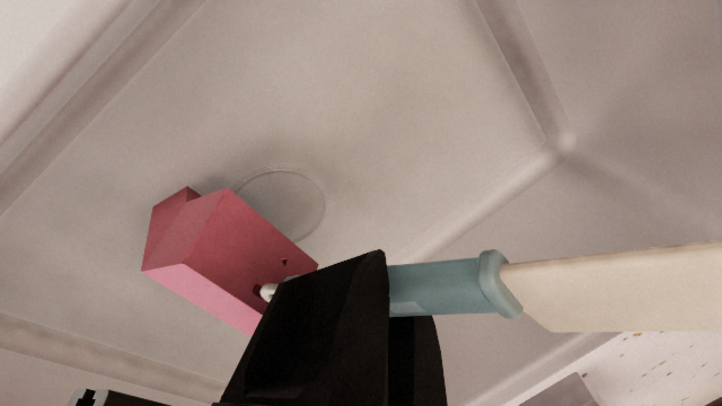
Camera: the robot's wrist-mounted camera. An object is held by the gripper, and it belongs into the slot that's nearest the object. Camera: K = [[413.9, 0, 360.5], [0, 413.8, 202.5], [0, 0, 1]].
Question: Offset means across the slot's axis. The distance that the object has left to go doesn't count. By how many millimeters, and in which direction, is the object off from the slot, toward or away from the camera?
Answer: 4.0 mm toward the camera

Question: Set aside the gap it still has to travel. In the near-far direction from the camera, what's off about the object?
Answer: It's too near the camera.

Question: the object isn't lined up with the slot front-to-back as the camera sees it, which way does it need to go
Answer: back, away from the camera
